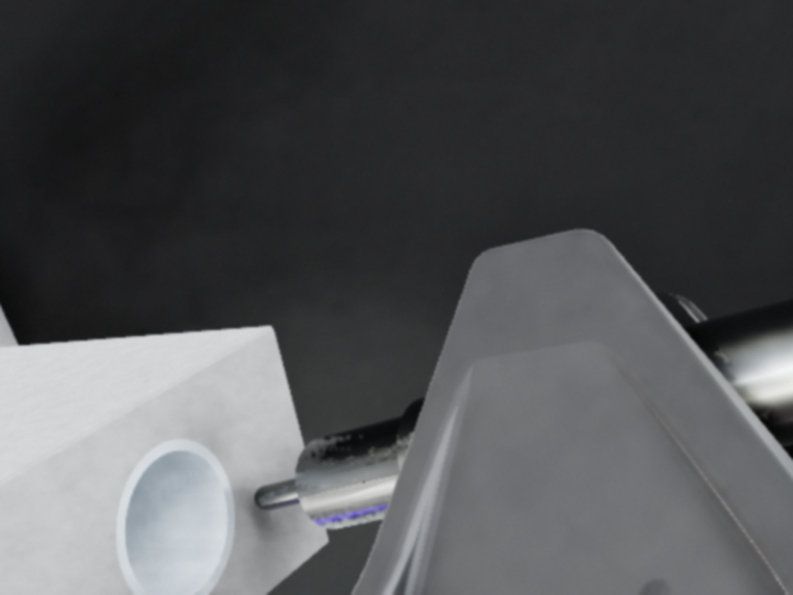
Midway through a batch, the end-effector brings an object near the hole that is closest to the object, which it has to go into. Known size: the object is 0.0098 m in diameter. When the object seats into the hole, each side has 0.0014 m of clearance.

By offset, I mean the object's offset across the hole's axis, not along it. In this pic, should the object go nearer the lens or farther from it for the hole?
Nearer
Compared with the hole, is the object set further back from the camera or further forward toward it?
Further back
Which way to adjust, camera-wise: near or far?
Near.
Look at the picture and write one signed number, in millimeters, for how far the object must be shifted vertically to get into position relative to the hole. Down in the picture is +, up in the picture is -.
+2 mm
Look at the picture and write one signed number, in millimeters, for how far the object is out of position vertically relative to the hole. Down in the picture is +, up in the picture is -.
-2 mm
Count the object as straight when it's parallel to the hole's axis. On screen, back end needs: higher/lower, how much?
Lower, 9.1°
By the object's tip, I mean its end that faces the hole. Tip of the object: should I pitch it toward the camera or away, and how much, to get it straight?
Toward, 8.0°
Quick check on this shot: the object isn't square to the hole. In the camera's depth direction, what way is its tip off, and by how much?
Away from the camera, 8.0°
